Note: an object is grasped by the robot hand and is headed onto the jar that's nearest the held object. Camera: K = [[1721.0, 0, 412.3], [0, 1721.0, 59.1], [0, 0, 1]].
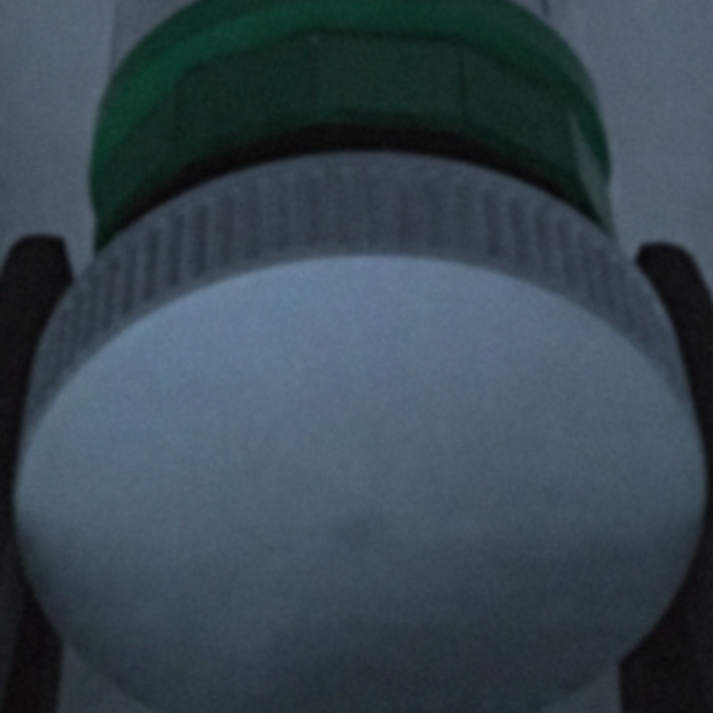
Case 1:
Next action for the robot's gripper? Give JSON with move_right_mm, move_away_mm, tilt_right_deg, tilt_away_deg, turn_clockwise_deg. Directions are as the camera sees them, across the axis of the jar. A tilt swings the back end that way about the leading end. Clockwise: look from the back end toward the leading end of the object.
{"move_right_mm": 0.0, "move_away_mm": -1.7, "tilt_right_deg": 0, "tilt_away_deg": 13, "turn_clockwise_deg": 0}
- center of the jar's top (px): [354, 290]
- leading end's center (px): [359, 423]
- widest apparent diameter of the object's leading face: 652 px
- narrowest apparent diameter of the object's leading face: 491 px
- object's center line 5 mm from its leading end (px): [361, 480]
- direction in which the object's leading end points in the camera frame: [-0.05, -0.51, 0.86]
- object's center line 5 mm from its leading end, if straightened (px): [361, 492]
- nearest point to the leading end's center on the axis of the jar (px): [358, 407]
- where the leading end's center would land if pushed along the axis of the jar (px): [355, 306]
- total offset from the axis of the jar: 1.7 mm
